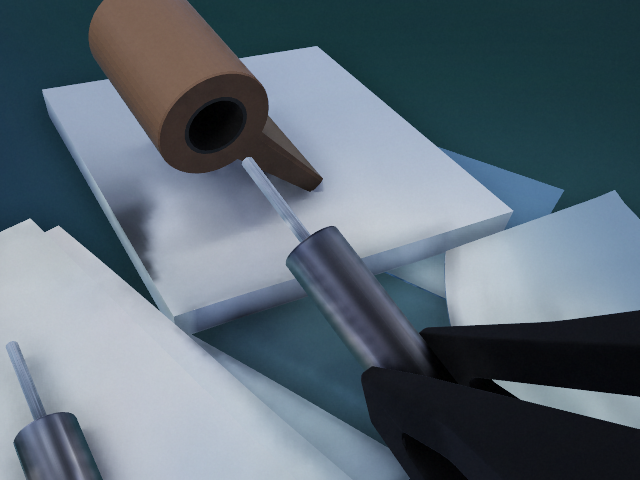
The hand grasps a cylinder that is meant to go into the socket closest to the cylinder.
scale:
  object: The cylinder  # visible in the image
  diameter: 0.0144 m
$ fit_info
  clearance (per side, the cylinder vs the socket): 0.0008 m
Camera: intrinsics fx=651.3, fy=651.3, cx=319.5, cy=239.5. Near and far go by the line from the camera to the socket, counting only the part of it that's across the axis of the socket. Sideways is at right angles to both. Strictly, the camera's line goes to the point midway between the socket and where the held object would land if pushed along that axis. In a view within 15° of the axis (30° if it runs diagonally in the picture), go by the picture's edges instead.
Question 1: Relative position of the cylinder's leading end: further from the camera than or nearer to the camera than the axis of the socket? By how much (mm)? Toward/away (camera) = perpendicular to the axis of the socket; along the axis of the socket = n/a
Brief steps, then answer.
Leading end at (246, 160), socket at (216, 126)
Gap along the axis ≈ 21.5 mm
Pushed straight in, it lands at (204, 108)
Its miss has a component of 21.3 px nearer to the camera
Scale that way ≈ 2.71 px/mm
Offset = 21.3 / 2.71 = 7.9 mm
So: 7.9 mm nearer

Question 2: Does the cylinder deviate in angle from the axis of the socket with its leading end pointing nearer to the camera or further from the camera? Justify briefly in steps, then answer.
If it were straight, the cylinder would be seen about 51° from end-on
It's seen about 66° from end-on
Its tail end leans 66 - 51 = 15° further from the camera, so its leading end points nearer to the camera
So: Nearer
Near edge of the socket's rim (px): (202, 108)
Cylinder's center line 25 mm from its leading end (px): (306, 240)
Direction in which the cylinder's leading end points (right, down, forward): [-0.59, -0.77, 0.26]
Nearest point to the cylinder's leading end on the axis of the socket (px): (256, 177)
